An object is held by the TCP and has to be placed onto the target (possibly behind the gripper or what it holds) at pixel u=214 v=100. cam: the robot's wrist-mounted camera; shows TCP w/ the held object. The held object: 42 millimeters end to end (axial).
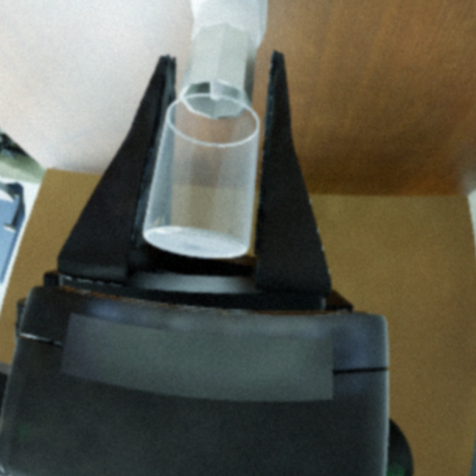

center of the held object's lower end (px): (212, 121)
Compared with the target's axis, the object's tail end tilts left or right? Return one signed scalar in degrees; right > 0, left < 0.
1
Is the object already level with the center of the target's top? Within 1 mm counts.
no
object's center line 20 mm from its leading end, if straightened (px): (204, 177)
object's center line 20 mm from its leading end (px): (205, 176)
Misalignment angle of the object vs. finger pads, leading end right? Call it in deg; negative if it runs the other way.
1
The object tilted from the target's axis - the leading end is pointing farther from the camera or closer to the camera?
farther
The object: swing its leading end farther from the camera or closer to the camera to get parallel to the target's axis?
closer
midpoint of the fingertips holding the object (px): (220, 64)
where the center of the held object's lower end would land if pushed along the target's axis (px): (216, 96)
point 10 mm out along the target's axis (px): (211, 124)
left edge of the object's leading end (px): (166, 114)
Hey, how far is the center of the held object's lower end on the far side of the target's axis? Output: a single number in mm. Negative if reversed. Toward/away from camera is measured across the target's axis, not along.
-2
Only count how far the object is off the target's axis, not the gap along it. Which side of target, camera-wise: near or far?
Near.
